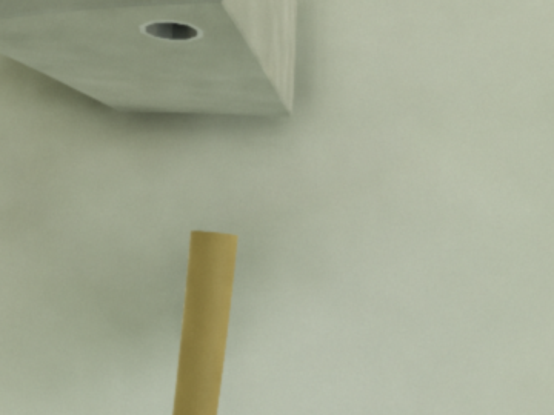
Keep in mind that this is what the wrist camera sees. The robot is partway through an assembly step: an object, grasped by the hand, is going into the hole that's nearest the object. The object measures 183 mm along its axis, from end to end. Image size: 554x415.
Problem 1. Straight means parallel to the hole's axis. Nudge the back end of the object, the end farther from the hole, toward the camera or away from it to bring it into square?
Away from it
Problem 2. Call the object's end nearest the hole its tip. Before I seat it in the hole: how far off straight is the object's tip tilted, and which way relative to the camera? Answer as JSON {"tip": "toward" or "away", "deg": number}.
{"tip": "away", "deg": 3}
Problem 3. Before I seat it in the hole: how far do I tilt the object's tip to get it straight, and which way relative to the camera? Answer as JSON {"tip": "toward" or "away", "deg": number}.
{"tip": "toward", "deg": 3}
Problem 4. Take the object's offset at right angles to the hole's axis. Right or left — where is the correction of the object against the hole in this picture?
Left
